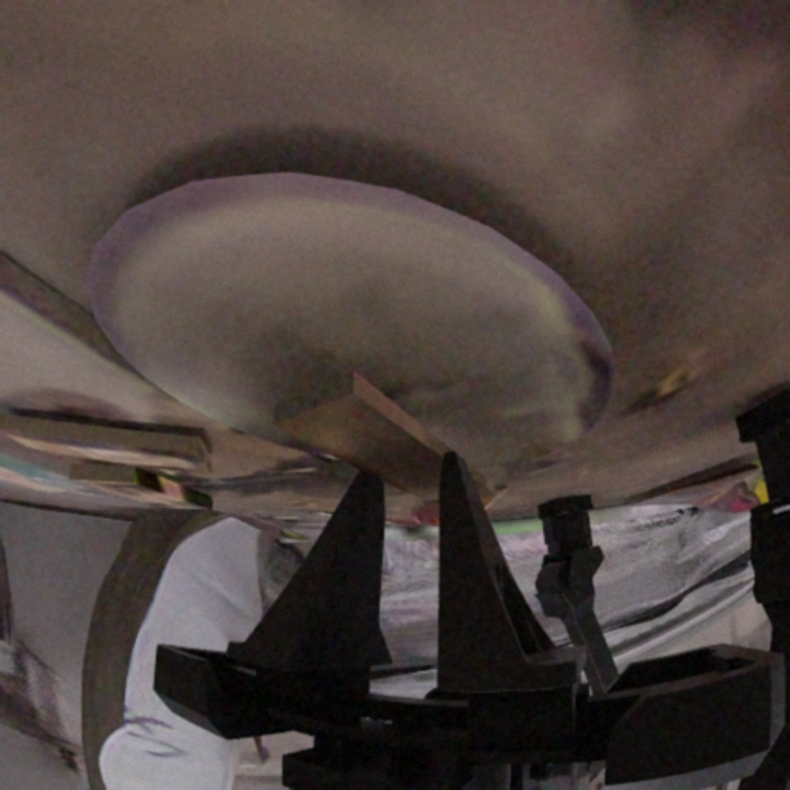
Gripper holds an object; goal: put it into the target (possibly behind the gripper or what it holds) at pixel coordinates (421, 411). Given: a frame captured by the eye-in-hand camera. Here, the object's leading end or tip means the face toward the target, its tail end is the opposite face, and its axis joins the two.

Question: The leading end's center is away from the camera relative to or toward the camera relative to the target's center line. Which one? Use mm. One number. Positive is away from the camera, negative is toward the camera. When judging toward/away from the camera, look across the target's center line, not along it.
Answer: -10
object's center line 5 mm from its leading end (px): (410, 470)
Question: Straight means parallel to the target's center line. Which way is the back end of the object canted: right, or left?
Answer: It's canted left.
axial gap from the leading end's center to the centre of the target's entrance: 21 mm
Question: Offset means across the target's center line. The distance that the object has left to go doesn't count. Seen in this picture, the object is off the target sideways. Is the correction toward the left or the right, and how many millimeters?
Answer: Toward the right, 5 mm
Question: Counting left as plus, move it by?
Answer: -5 mm
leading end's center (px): (410, 456)
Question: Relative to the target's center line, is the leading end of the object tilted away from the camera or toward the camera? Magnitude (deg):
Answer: away, 3.4°
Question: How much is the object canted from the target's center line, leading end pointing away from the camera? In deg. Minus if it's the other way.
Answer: 3.4
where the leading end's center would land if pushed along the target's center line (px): (406, 401)
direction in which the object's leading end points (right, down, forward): [-0.02, -0.89, 0.46]
